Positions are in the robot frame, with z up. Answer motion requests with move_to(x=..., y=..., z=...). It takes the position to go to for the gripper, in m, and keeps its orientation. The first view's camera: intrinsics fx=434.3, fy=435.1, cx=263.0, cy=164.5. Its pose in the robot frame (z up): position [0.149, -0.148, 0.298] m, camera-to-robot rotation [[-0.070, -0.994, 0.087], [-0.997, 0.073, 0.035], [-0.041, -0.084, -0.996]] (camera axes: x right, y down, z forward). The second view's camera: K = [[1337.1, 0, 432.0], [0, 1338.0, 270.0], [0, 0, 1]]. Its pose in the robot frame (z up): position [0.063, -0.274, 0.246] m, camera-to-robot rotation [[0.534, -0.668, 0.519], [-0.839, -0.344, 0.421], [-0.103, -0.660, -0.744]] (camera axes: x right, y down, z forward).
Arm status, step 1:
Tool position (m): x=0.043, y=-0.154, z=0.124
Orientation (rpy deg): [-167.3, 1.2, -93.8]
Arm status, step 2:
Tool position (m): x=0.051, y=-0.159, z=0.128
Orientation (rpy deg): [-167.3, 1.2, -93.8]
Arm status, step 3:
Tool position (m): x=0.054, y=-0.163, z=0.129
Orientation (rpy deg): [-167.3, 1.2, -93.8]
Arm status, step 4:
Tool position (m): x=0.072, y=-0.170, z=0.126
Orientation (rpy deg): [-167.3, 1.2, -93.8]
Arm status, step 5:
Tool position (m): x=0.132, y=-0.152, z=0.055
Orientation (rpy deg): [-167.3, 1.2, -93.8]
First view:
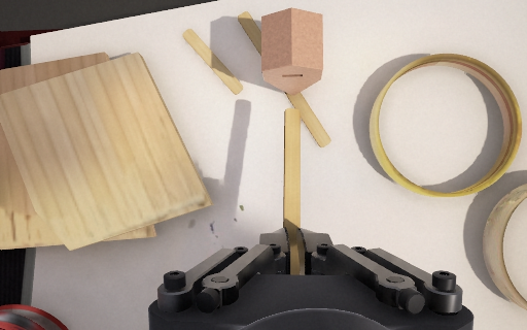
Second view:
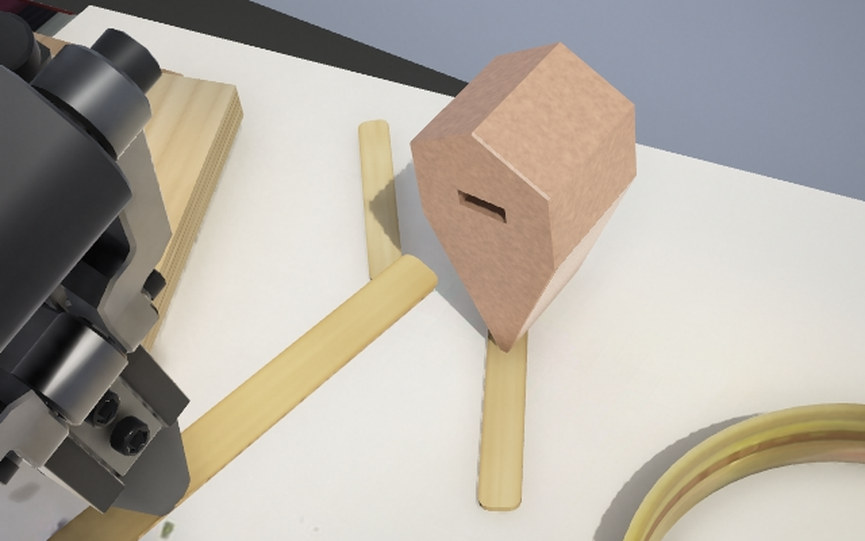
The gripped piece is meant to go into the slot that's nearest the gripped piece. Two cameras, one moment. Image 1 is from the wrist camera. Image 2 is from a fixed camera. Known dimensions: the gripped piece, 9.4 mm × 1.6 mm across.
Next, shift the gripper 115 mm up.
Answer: move_to(x=0.132, y=-0.152, z=0.170)
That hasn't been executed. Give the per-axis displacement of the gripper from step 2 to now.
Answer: x=0.081, y=0.007, z=-0.073
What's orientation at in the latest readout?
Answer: [-167.3, 1.2, -93.8]
